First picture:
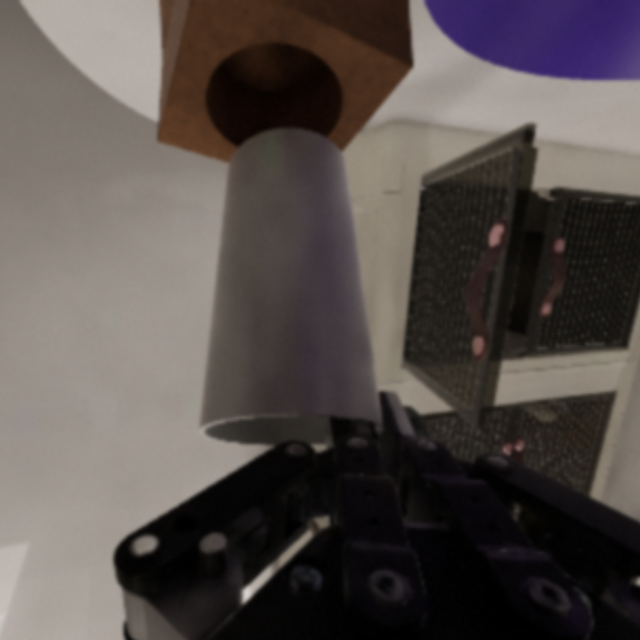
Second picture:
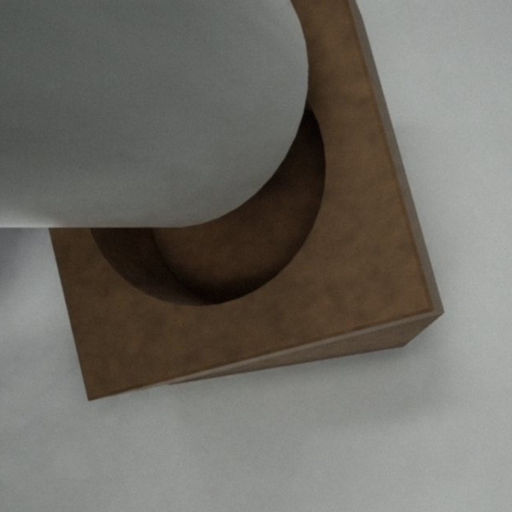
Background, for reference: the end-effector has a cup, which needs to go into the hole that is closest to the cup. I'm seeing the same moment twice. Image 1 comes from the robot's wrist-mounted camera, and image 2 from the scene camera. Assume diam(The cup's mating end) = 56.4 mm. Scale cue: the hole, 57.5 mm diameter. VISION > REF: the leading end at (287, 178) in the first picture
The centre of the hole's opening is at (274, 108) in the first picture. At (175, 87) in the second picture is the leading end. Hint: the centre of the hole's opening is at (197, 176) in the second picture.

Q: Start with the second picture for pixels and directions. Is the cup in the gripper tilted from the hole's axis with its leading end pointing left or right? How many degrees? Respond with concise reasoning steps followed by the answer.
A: Leading end at (175, 87)
30 mm back along its center line: (79, 39)
If it were straight, that would be at (93, 25)
The difference has a component of 14.8 px left
At about 6.06 px/mm, that's 14.8 / 6.06 = 2.4 mm
Its back end leans asin(2.4 / 30) = 5° that way, so its leading end points right
Answer: Right, 5 degrees
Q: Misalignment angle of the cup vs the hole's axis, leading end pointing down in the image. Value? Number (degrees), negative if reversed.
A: -3
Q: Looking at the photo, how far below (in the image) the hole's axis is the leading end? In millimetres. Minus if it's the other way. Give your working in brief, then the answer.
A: Leading end at (175, 87), hole at (197, 176)
Gap along the axis ≈ 24.6 mm
Pushed straight in, it lands at (220, 121)
Its miss has a component of 52.4 px up in the image
Scale that way ≈ 4.54 px/mm
Offset = 52.4 / 4.54 = 11.5 mm
Answer: -11.5
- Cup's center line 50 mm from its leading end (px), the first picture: (288, 280)
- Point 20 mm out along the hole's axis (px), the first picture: (274, 149)
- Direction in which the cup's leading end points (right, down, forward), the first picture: [-0.01, -0.96, 0.29]
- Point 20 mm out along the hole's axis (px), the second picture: (159, 156)
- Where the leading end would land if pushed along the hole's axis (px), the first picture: (287, 129)
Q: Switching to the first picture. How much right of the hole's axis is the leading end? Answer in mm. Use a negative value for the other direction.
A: +5.5
